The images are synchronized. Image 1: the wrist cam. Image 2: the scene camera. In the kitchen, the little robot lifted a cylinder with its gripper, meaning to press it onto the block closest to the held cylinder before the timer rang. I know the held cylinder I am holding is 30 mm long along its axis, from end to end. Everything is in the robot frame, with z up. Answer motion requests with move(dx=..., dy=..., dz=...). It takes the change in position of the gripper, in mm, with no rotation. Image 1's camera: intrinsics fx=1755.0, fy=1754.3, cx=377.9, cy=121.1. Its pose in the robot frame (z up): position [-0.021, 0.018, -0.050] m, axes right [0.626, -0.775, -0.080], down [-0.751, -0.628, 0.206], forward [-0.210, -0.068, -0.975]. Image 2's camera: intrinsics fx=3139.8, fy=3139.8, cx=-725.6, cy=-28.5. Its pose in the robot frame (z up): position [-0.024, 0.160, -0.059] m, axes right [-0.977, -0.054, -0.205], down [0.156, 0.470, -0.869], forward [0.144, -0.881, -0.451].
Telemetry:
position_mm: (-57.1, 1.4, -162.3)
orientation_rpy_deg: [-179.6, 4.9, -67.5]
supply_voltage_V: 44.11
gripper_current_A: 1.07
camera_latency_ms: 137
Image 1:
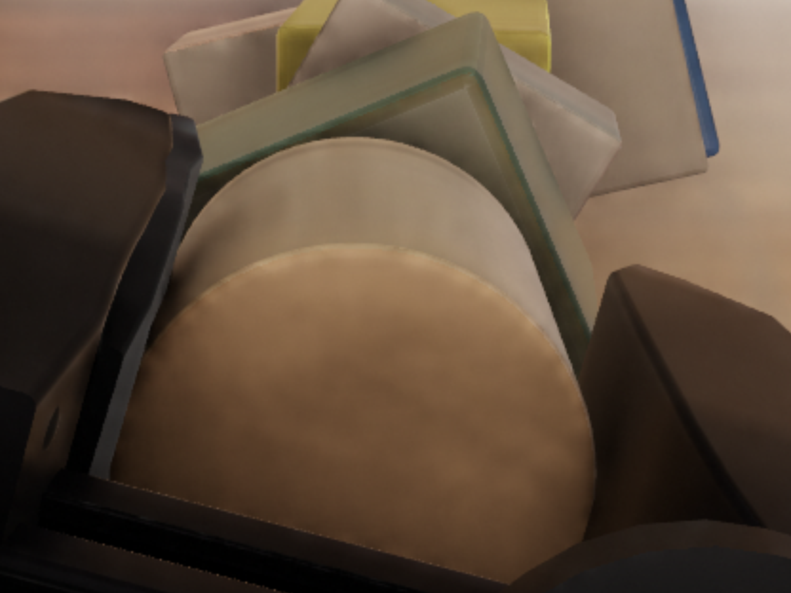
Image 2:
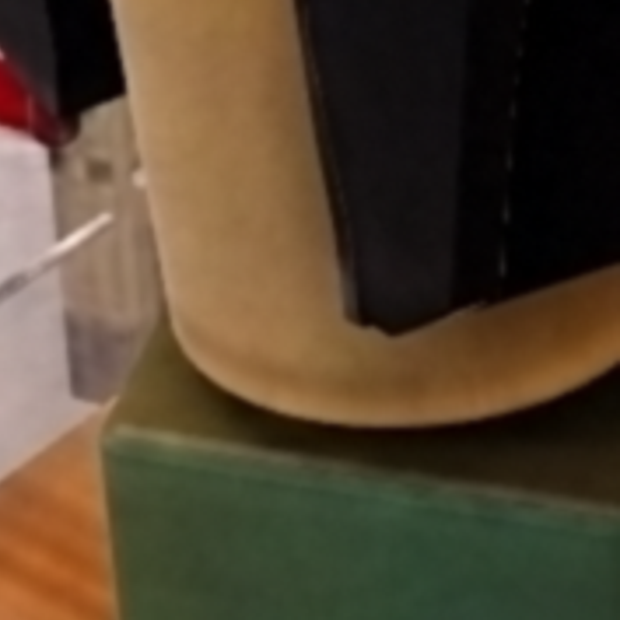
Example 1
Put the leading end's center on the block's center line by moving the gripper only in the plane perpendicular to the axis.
move(dx=0.4, dy=0.1, dz=0.0)

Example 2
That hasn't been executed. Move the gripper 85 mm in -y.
move(dx=0.0, dy=-85.0, dz=0.0)
